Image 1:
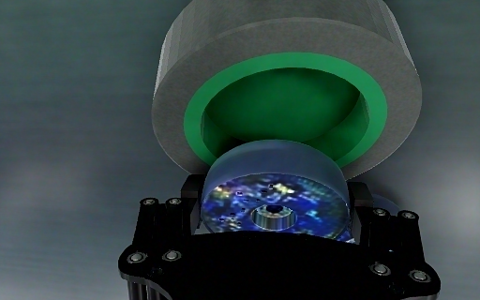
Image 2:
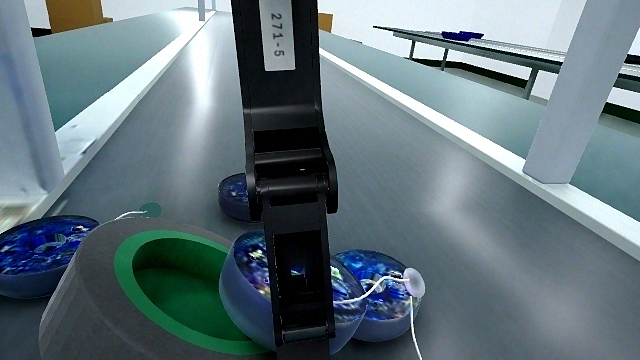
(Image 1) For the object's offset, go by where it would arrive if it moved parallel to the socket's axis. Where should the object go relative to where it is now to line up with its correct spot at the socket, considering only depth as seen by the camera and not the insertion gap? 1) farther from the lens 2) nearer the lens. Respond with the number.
2
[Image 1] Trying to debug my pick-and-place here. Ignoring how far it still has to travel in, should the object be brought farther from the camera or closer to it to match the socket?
Closer
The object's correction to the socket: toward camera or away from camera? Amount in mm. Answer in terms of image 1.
Toward camera, 33.2 mm.
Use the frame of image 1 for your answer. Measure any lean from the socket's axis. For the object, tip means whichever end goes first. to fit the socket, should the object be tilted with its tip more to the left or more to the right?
left
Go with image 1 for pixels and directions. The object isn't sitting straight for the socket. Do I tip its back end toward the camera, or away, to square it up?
Away
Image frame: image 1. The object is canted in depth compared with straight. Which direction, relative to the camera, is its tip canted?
Away from the camera
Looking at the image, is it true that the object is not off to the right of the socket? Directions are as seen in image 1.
Yes
